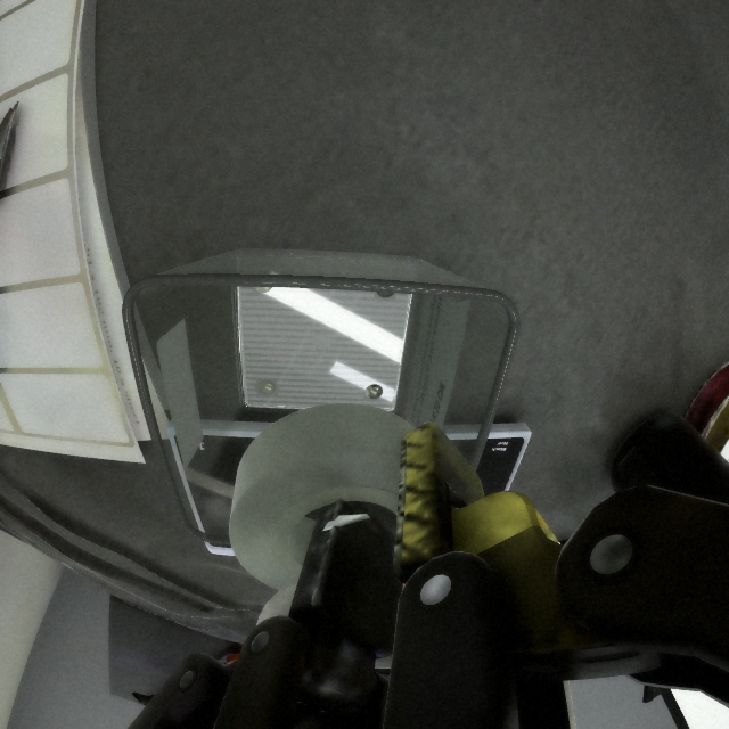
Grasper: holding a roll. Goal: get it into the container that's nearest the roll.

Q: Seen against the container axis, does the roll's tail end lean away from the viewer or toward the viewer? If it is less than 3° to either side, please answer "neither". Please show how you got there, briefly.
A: Leading end at (337, 488)
10 mm back along its center line: (341, 515)
If it were straight, that would be at (338, 517)
The difference has a component of 2.2 px toward the viewer
At about 2.42 px/mm, that's 2.2 / 2.42 = 0.9 mm
Its tail end leans asin(0.9 / 10) = 5° that way, so its leading end points away from the viewer
=> toward
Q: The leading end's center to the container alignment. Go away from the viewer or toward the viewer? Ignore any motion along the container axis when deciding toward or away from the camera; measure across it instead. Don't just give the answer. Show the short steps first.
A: Leading end at (337, 488), container at (316, 454)
Gap along the axis ≈ 9.3 mm
Pushed straight in, it lands at (336, 465)
Its miss has a component of 10.3 px away from the viewer
Scale that way ≈ 2.54 px/mm
Offset = 10.3 / 2.54 = 4.1 mm
=> toward
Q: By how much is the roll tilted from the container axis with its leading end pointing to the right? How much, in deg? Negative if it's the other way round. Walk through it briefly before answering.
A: Leading end at (337, 488)
10 mm back along its center line: (341, 515)
If it were straight, that would be at (338, 517)
The difference has a component of 3.7 px to the right
At about 4.01 px/mm, that's 3.7 / 4.01 = 0.9 mm
Its tail end leans asin(0.9 / 10) = 5° that way, so its leading end points to the left
=> -5
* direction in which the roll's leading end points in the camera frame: [-0.17, -0.40, 0.90]
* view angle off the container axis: 43°
